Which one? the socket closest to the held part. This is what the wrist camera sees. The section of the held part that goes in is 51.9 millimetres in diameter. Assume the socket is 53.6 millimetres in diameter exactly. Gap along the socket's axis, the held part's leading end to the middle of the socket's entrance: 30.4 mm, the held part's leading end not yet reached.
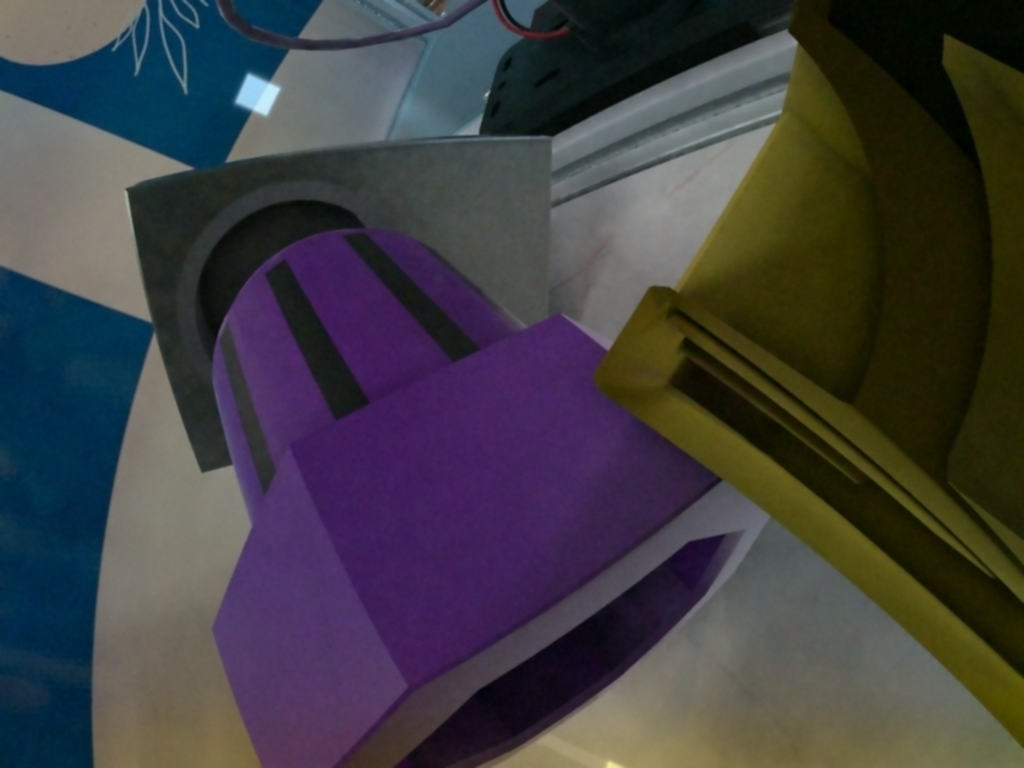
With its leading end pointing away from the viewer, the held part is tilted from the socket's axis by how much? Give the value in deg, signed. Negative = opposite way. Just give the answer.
-12

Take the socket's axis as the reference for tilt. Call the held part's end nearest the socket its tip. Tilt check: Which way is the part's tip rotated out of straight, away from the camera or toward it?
The tip is rotated 12° toward the camera.

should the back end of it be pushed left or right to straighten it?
left

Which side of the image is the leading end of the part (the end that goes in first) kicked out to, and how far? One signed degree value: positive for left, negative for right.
3°

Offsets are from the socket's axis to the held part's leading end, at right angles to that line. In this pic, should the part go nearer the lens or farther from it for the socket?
Farther

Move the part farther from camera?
Yes
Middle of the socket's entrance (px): (300, 307)
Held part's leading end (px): (336, 339)
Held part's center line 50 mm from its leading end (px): (460, 527)
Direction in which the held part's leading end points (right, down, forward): [-0.55, -0.56, 0.61]
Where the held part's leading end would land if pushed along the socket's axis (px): (314, 296)
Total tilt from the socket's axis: 12°
